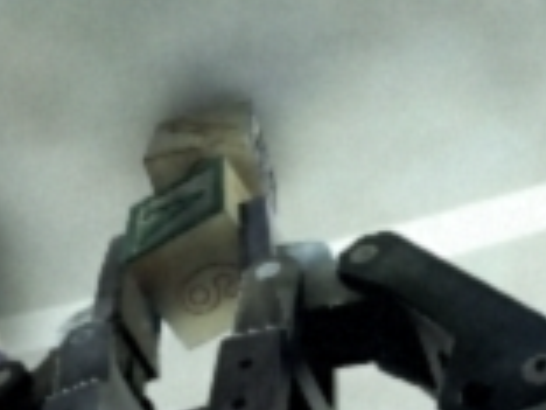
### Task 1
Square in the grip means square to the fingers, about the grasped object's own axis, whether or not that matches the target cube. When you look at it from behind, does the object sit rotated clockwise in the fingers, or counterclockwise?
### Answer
counterclockwise
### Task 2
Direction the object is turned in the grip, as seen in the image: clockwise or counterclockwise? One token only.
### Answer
counterclockwise
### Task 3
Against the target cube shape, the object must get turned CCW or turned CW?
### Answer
CW
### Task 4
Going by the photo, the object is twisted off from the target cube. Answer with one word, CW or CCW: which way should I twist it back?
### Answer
CW
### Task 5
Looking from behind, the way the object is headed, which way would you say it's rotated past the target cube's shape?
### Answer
Counterclockwise.
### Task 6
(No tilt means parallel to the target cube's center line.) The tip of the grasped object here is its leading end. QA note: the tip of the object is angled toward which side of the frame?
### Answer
Left
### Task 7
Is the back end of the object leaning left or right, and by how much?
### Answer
Right, 3°
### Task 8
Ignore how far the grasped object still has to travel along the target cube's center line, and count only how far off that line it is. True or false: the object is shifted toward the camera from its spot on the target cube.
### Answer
False
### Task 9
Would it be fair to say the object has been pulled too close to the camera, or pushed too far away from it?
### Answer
pushed
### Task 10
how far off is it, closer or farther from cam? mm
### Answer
farther, 5.8 mm
